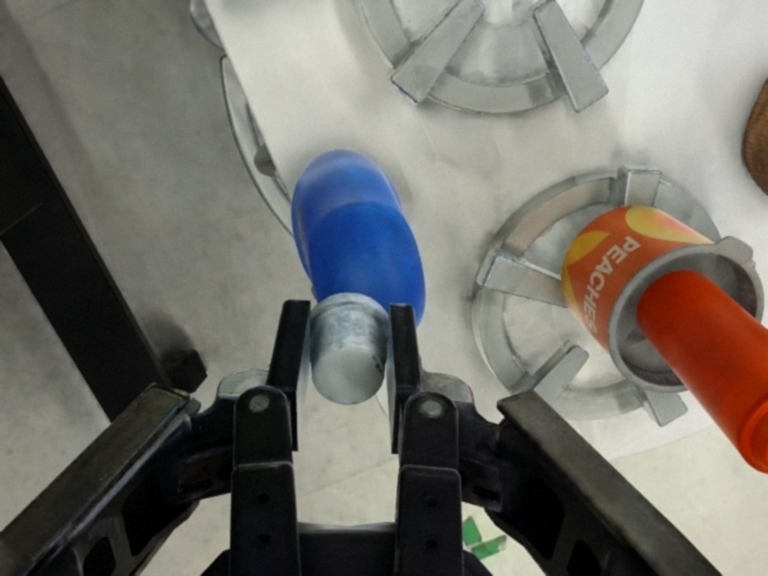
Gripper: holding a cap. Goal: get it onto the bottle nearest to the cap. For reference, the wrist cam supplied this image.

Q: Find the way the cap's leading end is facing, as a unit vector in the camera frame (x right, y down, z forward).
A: [-0.04, -0.42, 0.91]
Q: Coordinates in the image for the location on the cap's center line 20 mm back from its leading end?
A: (348, 367)
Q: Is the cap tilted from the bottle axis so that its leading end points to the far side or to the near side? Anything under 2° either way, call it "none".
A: Near side
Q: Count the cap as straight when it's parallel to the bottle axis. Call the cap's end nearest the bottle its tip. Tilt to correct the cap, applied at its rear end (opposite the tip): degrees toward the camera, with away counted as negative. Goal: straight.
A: 4°
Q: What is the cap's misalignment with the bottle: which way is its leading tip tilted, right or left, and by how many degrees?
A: Right, 7 degrees
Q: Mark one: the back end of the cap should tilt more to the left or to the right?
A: right
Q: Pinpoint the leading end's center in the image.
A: (348, 331)
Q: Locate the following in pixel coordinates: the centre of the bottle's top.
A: (377, 308)
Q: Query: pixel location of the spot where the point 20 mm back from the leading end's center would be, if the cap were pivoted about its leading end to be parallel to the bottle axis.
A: (355, 360)
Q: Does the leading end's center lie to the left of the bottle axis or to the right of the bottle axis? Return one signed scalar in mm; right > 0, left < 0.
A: -10.6
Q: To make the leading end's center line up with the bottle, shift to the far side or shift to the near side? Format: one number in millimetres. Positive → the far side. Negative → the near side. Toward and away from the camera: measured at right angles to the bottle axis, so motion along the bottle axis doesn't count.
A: +8.0
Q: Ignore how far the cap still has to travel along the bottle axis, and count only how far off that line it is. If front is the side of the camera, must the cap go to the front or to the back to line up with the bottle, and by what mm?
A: To the back, 8.0 mm.
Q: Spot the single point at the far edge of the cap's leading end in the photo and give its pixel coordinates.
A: (359, 367)
